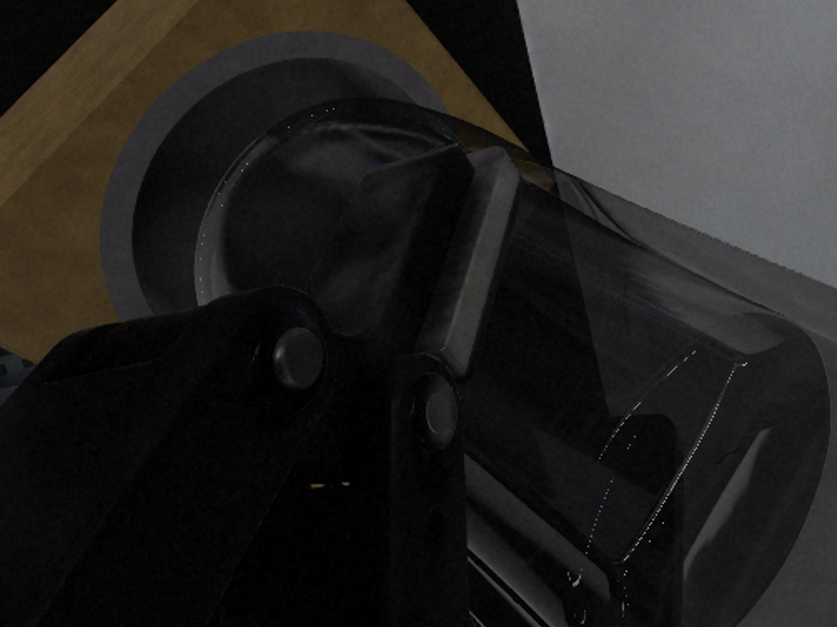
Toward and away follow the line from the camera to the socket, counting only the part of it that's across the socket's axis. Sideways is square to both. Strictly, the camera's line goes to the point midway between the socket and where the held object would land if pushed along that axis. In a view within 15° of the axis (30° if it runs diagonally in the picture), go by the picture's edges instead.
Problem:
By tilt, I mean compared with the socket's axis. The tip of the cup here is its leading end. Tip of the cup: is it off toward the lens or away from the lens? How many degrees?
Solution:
Away from the lens, 4°
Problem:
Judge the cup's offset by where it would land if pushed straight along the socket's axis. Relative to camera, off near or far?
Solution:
Far
